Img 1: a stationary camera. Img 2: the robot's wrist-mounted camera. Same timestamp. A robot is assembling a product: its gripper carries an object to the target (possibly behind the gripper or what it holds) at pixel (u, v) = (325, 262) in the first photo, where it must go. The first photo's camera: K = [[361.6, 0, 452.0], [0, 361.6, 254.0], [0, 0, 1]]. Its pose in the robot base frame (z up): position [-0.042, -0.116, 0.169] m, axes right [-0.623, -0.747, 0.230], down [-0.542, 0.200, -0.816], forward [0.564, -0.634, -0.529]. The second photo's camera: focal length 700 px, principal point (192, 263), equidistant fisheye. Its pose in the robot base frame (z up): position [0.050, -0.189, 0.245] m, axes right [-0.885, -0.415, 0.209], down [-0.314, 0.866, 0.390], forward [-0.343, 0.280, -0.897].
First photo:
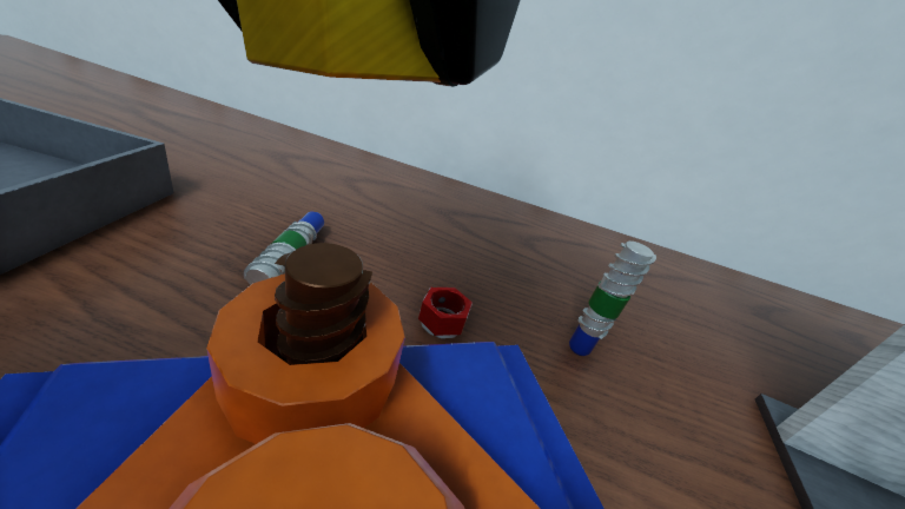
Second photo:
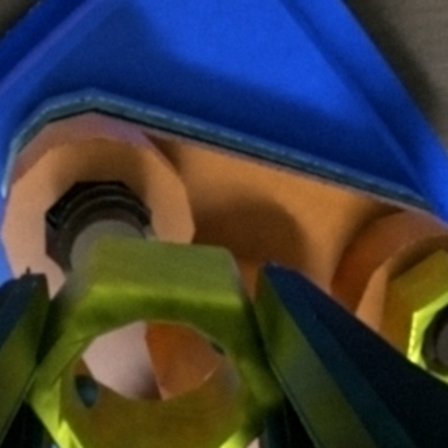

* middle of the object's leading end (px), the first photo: (362, 69)
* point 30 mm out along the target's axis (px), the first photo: (332, 122)
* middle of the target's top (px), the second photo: (109, 257)
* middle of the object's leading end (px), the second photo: (152, 335)
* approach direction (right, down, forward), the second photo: [-0.21, -0.39, 0.90]
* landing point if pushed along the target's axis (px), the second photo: (120, 238)
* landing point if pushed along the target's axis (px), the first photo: (345, 259)
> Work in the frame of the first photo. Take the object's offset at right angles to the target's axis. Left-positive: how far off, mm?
-4 mm
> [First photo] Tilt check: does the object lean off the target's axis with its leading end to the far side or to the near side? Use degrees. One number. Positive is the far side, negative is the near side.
-5
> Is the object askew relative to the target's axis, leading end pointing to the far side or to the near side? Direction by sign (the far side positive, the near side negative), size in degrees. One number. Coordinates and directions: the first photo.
-5
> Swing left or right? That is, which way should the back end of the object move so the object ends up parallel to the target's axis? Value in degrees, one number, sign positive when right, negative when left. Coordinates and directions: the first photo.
+8
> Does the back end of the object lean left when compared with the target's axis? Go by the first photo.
yes
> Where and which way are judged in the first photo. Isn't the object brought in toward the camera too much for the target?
No
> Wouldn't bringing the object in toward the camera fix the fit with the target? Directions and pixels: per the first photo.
Yes
